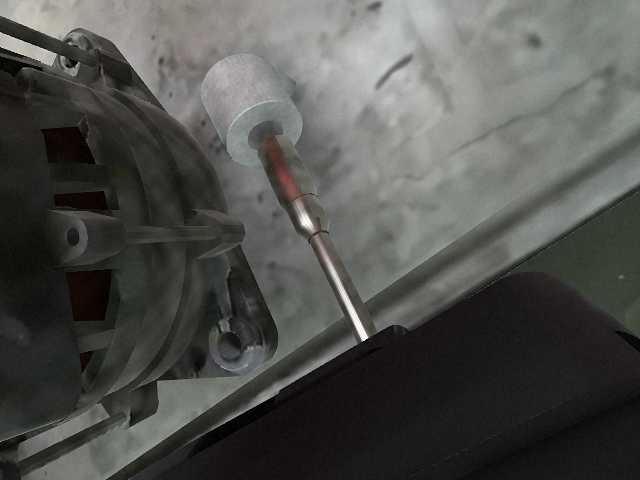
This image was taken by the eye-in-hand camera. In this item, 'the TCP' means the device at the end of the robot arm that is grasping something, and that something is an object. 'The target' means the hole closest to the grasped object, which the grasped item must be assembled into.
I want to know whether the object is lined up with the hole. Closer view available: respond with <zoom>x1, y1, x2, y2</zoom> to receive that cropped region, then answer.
<zoom>190, 70, 400, 280</zoom>
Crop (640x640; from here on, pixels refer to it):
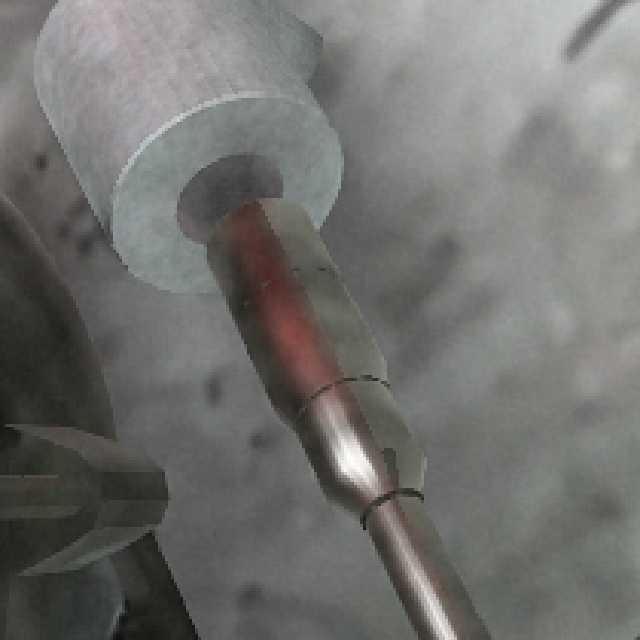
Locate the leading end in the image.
(257, 238)
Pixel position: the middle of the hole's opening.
(230, 201)
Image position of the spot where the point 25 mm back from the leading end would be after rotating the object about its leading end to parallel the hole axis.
(336, 375)
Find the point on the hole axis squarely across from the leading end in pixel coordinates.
(259, 251)
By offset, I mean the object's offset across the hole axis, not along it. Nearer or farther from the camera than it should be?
nearer
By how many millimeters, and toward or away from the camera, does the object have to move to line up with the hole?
2.4 mm away from the camera.
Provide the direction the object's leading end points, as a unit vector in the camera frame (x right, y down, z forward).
[-0.39, -0.79, 0.47]
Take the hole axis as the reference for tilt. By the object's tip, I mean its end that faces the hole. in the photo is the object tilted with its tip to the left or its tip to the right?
right
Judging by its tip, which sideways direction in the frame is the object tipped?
Right
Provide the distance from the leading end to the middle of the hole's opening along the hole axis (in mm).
10.1
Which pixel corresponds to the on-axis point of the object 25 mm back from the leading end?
(327, 379)
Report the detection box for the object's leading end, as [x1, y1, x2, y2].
[203, 194, 310, 279]
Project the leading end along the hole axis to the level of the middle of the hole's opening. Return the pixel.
(228, 187)
